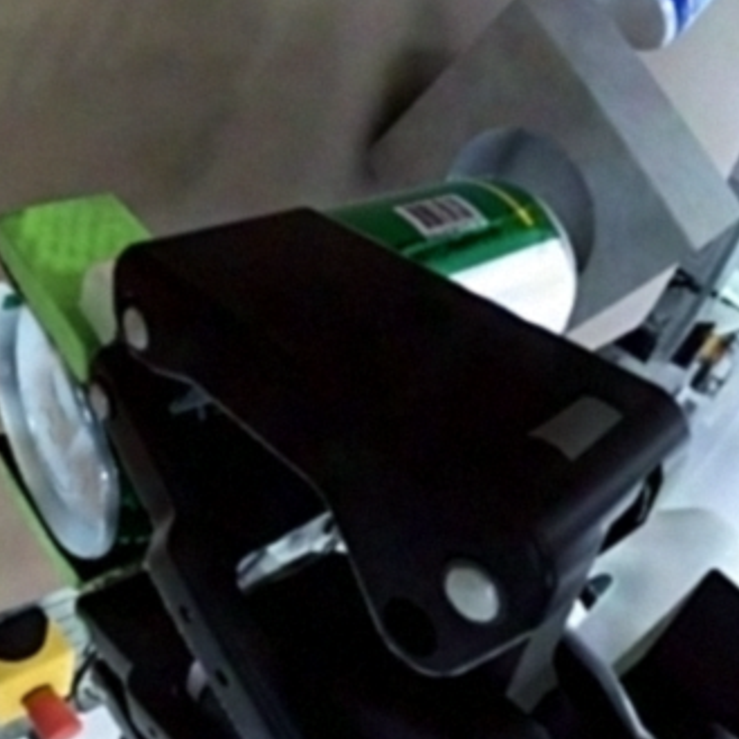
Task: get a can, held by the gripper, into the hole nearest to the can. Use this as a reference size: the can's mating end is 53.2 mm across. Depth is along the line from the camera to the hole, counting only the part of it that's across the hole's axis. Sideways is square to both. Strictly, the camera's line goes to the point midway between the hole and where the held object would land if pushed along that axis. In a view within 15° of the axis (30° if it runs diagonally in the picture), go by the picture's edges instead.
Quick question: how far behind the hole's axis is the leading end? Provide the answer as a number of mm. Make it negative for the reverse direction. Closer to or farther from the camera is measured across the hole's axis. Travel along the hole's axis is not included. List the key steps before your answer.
Leading end at (504, 267), hole at (515, 216)
Gap along the axis ≈ 31.8 mm
Pushed straight in, it lands at (559, 240)
Its miss has a component of 31.4 px toward the viewer
Scale that way ≈ 2.63 px/mm
Offset = 31.4 / 2.63 = 11.9 mm
Answer: -11.9
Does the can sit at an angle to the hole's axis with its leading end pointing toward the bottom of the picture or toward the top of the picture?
Down
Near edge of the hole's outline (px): (586, 183)
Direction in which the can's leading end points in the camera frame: [0.75, -0.16, 0.64]
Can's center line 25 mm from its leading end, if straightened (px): (450, 292)
